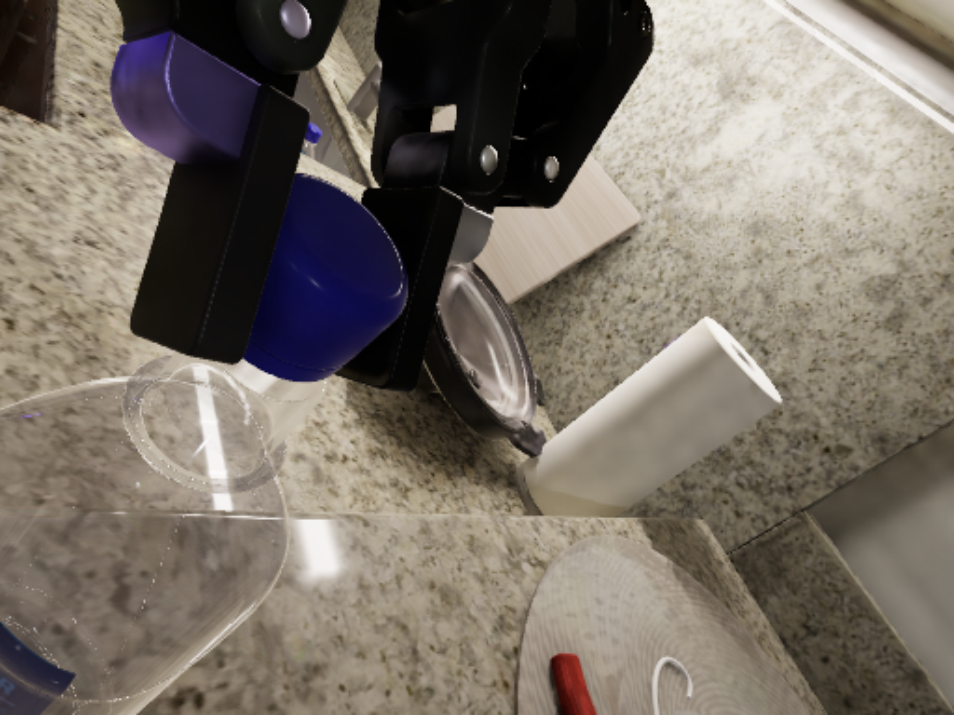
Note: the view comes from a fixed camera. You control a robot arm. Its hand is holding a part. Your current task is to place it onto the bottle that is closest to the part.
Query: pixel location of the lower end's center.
(276, 307)

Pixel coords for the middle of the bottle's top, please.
(268, 352)

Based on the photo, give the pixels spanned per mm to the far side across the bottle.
3.4

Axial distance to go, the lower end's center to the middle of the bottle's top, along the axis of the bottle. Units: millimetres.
9 mm

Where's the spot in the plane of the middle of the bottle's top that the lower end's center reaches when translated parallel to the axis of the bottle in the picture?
(249, 340)

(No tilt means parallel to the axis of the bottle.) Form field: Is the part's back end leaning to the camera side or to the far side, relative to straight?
The back end leans 5.4° to the camera side.

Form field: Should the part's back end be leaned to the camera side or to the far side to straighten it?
The back end should be leaned 5.4° to the far side.

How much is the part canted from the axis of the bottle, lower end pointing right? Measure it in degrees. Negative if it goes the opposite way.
-5.8

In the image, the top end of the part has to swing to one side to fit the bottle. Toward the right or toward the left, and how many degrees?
Toward the left, 5.8°

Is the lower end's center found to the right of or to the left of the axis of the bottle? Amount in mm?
Left, 4 mm
